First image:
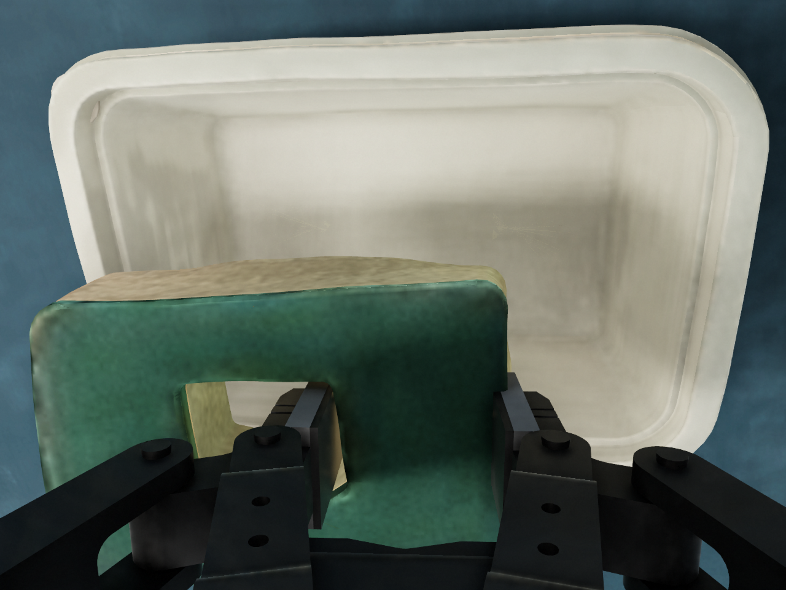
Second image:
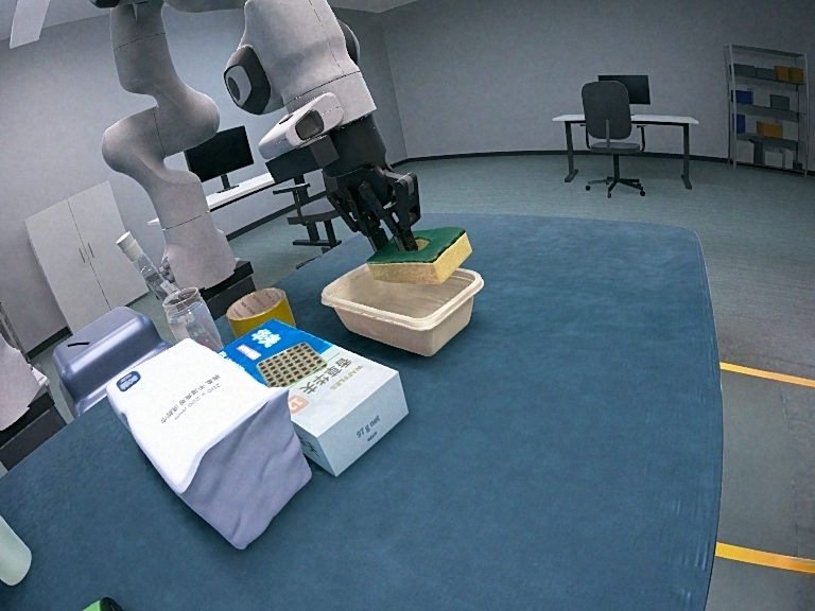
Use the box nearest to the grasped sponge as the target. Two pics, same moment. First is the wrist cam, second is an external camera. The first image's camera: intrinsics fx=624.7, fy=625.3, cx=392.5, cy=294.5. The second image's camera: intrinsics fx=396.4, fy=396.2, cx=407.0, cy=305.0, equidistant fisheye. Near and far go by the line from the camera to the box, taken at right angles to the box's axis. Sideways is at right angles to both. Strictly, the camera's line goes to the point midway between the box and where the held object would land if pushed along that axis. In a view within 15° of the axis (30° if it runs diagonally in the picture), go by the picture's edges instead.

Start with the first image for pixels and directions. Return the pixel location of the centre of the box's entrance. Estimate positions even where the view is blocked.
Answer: (385, 288)
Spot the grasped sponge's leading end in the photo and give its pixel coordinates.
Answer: (303, 389)
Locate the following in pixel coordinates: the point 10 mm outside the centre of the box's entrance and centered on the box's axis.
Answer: (379, 302)
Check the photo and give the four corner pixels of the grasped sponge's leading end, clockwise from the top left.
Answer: (88, 257), (513, 254), (506, 514), (118, 509)
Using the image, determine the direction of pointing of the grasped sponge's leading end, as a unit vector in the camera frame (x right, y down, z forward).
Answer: [0.05, -0.21, 0.98]
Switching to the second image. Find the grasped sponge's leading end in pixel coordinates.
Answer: (420, 266)
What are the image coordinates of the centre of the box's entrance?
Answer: (397, 284)
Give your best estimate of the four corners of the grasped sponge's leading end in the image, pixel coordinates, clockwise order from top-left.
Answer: (369, 281), (405, 249), (474, 250), (440, 287)
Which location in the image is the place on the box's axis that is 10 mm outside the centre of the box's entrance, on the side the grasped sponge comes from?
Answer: (395, 277)
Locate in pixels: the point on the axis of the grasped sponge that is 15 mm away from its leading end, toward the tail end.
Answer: (415, 255)
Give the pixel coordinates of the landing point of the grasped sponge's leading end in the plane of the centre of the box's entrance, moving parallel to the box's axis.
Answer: (422, 279)
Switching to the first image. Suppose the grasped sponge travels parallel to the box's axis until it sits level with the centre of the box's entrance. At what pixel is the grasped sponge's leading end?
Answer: (319, 359)
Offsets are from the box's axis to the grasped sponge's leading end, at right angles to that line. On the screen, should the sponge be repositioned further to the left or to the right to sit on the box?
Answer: It should be repositioned further to the right.
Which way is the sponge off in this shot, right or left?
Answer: It's off to the left.
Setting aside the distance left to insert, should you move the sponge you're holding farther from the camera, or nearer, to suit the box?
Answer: Nearer
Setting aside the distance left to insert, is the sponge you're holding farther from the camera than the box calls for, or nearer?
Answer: Farther
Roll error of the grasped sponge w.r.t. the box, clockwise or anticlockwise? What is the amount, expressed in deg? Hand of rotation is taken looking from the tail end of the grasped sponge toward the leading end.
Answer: Clockwise, 0.1 deg
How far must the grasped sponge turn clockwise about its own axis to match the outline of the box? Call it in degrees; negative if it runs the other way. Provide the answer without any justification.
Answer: -0.1
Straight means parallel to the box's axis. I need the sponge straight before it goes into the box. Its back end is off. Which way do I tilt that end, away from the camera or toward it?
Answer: Away from the camera.
